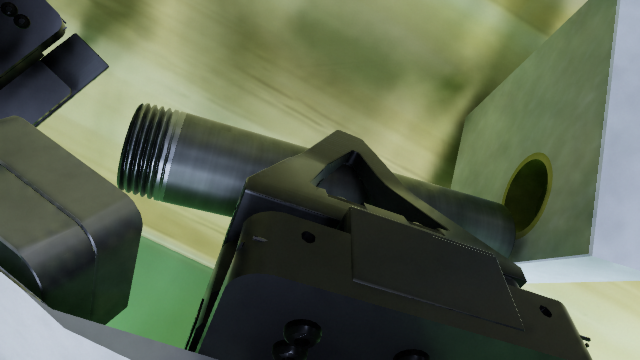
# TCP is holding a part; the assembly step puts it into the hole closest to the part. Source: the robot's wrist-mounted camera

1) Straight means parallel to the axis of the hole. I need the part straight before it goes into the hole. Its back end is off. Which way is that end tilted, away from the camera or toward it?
Toward the camera.

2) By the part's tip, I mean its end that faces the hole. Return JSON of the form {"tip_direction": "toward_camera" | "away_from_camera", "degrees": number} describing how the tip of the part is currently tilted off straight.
{"tip_direction": "away_from_camera", "degrees": 17.0}

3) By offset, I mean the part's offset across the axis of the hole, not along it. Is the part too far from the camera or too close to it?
Too far from the camera, by 6 mm.

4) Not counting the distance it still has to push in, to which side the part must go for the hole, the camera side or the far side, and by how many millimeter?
To the camera side, 6 mm.

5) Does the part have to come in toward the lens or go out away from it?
in

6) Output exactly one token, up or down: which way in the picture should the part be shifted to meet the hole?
up

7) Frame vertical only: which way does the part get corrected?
Toward the top

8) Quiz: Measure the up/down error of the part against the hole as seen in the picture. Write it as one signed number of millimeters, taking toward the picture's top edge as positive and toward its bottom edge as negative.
-22 mm
